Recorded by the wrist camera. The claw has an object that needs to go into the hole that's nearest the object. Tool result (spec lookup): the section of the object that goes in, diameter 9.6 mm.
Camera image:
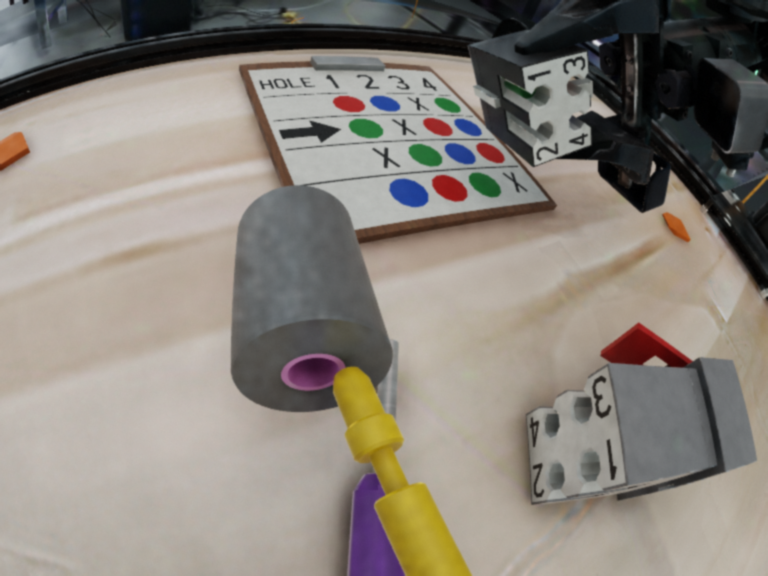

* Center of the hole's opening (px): (313, 373)
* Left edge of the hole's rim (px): (287, 377)
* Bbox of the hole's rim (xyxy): [287, 357, 339, 387]
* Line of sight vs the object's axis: 62°
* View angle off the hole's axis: 57°
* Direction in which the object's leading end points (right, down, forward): [-0.39, -0.70, 0.60]
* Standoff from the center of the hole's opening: 2.7 mm
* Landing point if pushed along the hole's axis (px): (343, 362)
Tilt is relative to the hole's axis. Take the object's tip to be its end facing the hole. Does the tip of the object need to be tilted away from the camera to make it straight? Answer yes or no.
yes
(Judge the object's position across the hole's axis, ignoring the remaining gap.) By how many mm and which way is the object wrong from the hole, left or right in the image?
6.5 mm right
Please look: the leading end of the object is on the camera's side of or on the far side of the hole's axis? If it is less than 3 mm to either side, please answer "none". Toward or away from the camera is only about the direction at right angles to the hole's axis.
none
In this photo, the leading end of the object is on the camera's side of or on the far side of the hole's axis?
Camera's side
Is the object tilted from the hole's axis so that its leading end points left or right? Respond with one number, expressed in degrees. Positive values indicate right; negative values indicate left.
-9
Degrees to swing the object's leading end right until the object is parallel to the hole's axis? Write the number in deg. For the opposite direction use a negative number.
9
